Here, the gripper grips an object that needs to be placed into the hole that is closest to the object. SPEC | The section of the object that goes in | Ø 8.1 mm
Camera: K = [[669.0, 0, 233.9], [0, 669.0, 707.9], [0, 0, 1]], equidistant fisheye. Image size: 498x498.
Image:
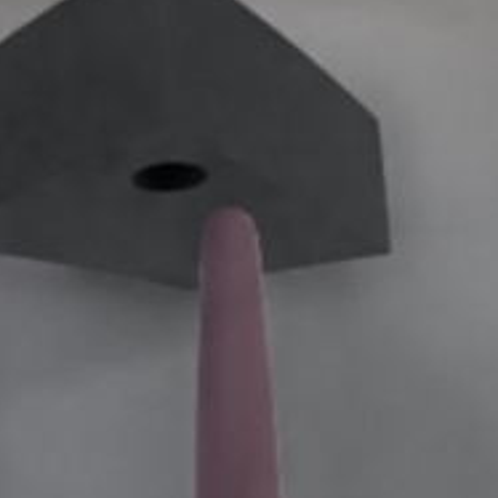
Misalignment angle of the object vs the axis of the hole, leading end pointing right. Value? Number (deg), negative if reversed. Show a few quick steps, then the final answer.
Leading end at (229, 211)
20 mm back along its center line: (234, 385)
If it were straight, that would be at (238, 385)
The difference has a component of 4.3 px left
At about 9.62 px/mm, that's 4.3 / 9.62 = 0.4 mm
Its rear end leans asin(0.4 / 20) = 1° that way, so its leading end points right
So: 1
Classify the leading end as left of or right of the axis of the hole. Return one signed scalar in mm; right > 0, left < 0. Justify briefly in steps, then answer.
Leading end at (229, 211), hole at (169, 177)
Gap along the axis ≈ 6.6 mm
Pushed straight in, it lands at (226, 159)
Its miss has a component of 57.7 px right
Scale that way ≈ 9.16 px/mm
Offset = 57.7 / 9.16 = 6.3 mm
So: 6.3
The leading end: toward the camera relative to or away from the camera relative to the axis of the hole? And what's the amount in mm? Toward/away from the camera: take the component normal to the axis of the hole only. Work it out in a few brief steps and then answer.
Leading end at (229, 211), hole at (169, 177)
Gap along the axis ≈ 6.6 mm
Pushed straight in, it lands at (226, 159)
Its miss has a component of 15.0 px toward the camera
Scale that way ≈ 3.46 px/mm
Offset = 15.0 / 3.46 = 4.3 mm
So: toward, 4.3 mm
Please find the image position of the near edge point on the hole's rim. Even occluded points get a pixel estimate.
(167, 162)
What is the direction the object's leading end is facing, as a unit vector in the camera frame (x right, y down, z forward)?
[-0.03, -0.93, -0.35]
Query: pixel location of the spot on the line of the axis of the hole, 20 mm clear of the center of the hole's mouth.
(177, 336)
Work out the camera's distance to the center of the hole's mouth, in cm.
8.4 cm
